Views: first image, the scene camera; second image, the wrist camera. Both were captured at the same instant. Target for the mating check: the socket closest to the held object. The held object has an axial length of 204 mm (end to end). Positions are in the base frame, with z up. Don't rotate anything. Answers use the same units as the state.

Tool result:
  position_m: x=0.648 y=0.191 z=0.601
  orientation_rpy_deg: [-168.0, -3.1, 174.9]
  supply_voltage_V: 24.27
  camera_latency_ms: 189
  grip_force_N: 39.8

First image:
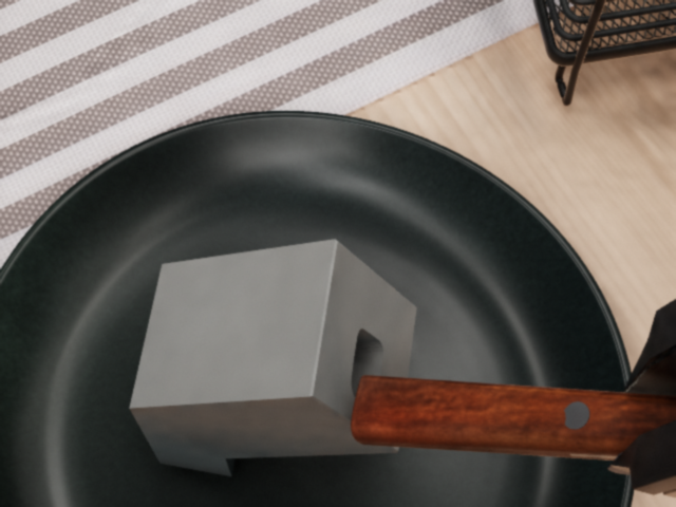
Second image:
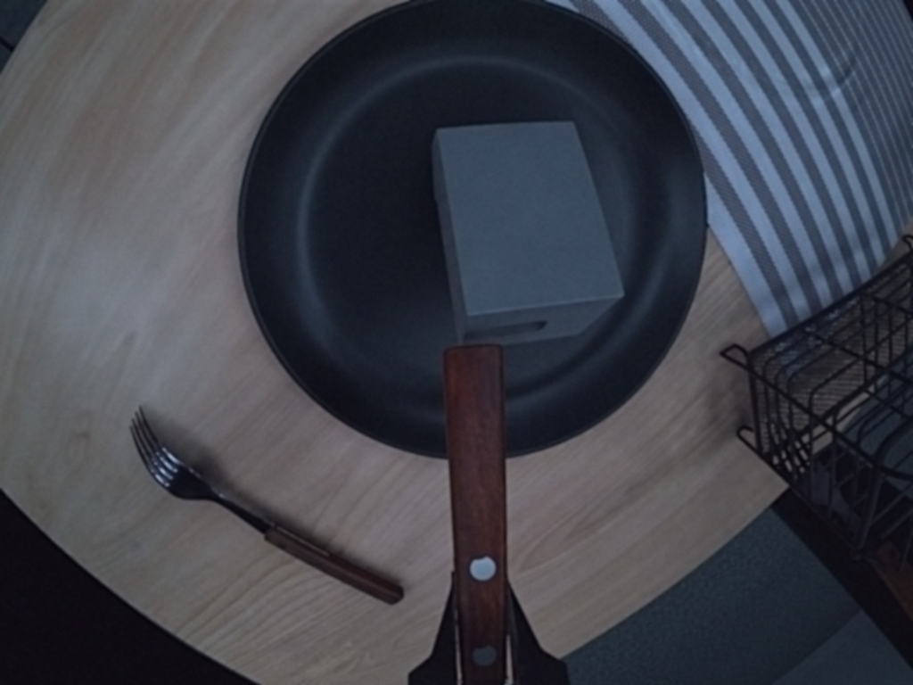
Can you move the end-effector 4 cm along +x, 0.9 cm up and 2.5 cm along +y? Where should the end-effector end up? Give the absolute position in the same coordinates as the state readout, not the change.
x=0.688 y=0.216 z=0.610
